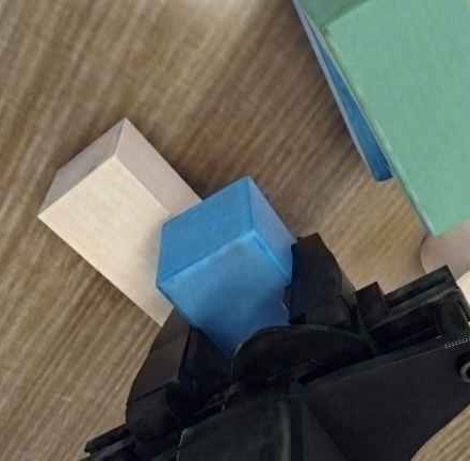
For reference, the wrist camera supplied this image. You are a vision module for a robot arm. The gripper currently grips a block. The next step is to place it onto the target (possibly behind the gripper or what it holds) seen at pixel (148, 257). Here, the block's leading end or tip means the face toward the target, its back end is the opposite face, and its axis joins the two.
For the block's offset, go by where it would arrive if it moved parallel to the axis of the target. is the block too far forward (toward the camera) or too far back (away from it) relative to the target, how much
too far back, 3 mm

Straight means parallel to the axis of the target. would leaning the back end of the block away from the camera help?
no

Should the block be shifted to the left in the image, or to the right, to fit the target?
It should be shifted to the left.

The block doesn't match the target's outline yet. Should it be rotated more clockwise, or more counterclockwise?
It should be rotated more counterclockwise.

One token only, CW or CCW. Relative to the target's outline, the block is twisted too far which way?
CW
